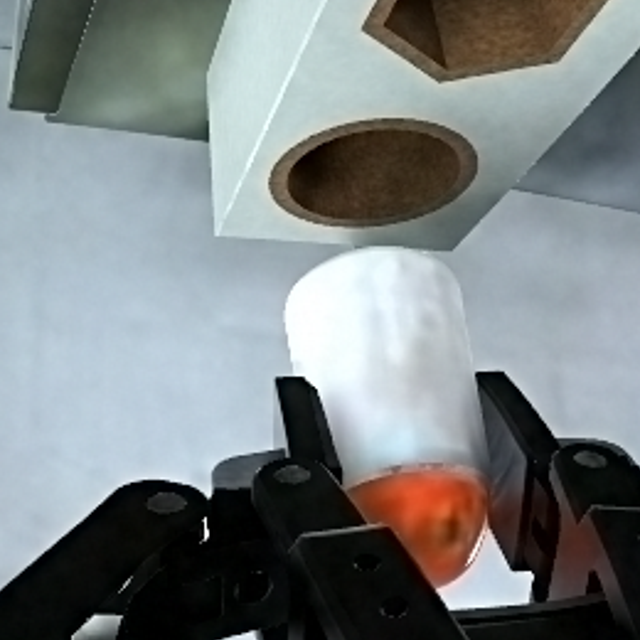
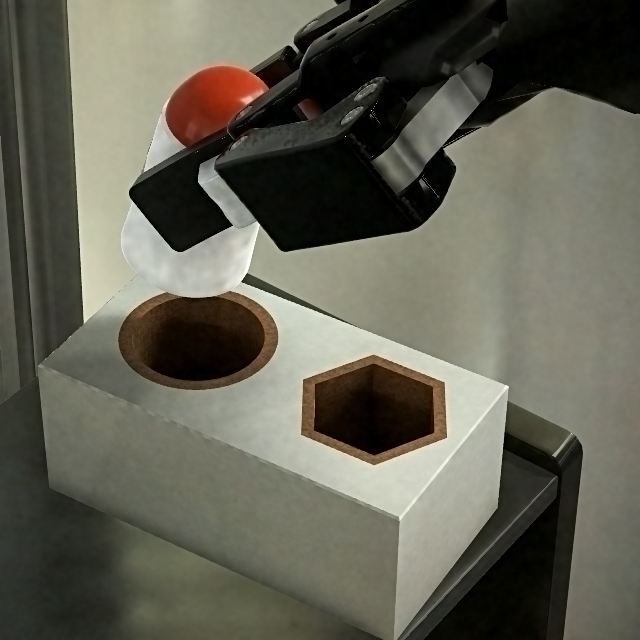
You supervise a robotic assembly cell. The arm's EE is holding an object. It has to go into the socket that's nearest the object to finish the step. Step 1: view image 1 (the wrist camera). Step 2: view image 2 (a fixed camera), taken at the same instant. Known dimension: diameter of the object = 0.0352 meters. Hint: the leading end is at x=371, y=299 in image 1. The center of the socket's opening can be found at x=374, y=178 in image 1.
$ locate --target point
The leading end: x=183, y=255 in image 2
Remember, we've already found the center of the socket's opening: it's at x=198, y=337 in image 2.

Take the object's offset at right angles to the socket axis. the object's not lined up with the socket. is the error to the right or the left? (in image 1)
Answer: to the left
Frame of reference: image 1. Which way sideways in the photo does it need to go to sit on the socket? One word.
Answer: right
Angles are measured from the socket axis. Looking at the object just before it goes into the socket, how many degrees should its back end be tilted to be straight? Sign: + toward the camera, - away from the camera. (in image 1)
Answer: -15°
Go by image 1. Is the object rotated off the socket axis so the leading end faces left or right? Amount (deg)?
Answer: 3 degrees left
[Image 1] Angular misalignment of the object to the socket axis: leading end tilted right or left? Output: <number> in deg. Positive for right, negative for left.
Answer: -3
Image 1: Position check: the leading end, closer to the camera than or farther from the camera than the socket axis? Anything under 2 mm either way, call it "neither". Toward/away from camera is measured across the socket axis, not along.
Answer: Farther
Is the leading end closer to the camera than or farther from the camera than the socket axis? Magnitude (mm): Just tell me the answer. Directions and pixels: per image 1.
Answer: 3.9 mm farther
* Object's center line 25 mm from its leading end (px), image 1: x=389, y=406
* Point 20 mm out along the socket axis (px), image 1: x=386, y=265
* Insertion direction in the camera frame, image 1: [-0.03, -0.92, 0.38]
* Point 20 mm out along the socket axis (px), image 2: x=196, y=279
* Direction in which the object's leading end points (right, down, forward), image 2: [-0.26, 0.69, 0.67]
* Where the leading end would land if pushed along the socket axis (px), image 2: x=186, y=327
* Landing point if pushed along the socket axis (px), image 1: x=358, y=189
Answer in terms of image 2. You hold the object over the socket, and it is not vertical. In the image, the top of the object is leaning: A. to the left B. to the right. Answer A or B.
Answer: B
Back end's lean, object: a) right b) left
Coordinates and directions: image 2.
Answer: a
